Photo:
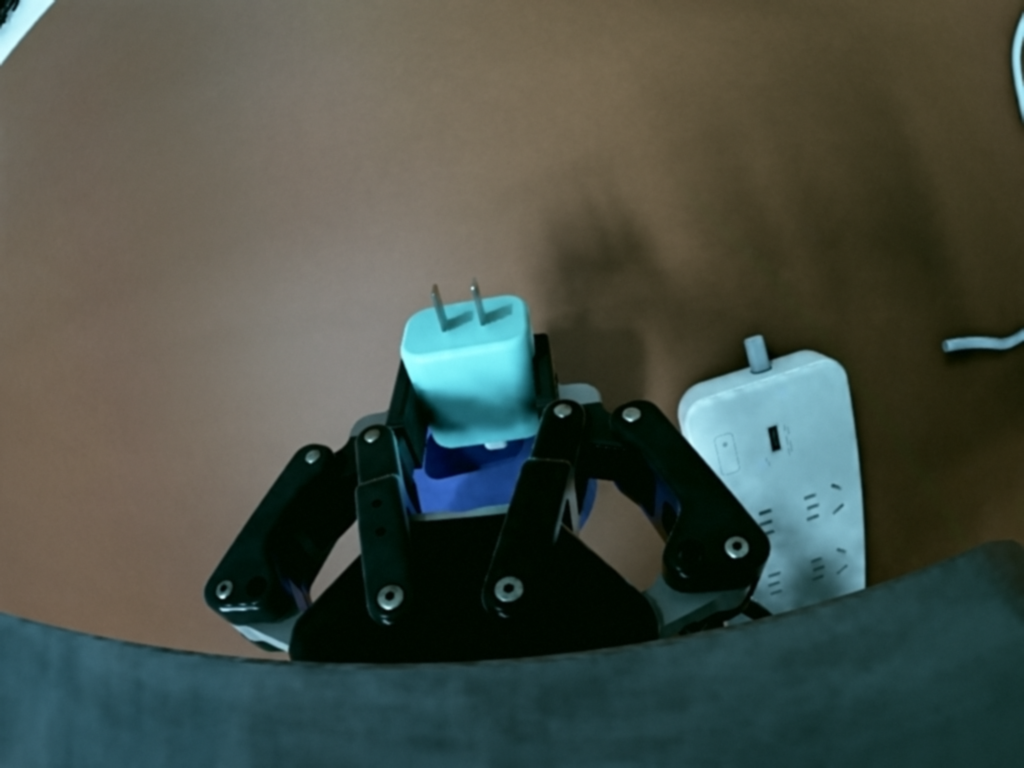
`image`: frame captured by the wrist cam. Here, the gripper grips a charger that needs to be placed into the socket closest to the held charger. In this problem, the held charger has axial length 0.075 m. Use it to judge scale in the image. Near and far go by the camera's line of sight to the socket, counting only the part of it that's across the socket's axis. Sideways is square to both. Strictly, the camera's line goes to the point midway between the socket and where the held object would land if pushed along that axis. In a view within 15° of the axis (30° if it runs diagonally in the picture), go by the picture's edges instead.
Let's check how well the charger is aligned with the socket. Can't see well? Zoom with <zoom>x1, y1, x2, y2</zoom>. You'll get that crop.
<zoom>330, 230, 660, 560</zoom>
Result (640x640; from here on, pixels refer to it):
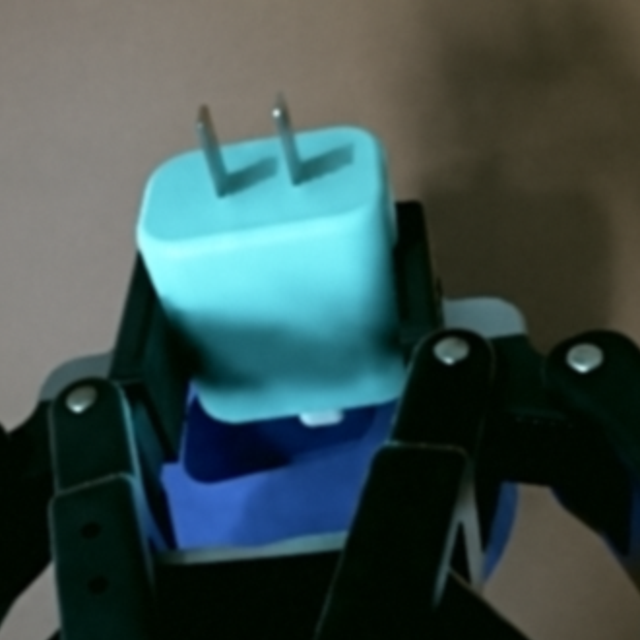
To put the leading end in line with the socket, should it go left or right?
Left
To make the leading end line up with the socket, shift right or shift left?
Left
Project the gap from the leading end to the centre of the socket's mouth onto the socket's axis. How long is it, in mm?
1.4 mm
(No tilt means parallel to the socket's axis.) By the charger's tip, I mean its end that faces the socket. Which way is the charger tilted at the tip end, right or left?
Left
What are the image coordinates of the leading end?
(324, 417)
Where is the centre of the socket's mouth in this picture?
(276, 411)
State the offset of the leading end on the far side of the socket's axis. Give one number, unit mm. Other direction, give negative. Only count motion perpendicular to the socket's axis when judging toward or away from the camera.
-10.5
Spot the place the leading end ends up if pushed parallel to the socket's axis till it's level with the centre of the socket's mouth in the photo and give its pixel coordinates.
(327, 421)
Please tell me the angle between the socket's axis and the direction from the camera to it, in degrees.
46
